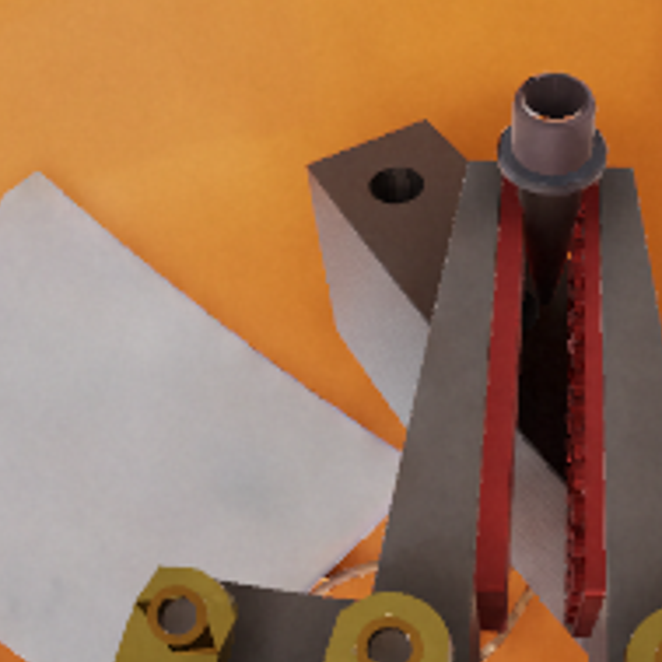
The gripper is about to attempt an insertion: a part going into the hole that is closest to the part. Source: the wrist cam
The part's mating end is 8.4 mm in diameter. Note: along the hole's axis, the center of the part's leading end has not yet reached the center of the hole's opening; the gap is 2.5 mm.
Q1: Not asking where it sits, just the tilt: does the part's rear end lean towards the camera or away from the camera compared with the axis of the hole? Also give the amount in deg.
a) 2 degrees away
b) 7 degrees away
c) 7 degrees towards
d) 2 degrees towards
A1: c
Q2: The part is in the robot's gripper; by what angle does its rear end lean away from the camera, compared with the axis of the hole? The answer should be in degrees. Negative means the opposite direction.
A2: -7
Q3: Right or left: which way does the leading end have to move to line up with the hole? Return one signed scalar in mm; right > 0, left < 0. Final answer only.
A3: -5.6
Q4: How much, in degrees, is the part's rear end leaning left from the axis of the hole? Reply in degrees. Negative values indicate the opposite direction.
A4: 1
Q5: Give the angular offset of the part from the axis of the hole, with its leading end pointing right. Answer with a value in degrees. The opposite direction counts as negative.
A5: 1
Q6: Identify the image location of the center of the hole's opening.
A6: [507, 309]
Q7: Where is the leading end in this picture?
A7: [544, 299]
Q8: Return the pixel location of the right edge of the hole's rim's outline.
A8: [540, 311]
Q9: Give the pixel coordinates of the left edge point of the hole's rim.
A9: [475, 308]
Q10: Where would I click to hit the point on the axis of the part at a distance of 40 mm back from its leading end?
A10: [554, 107]
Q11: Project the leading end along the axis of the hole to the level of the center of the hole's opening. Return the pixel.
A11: [544, 309]
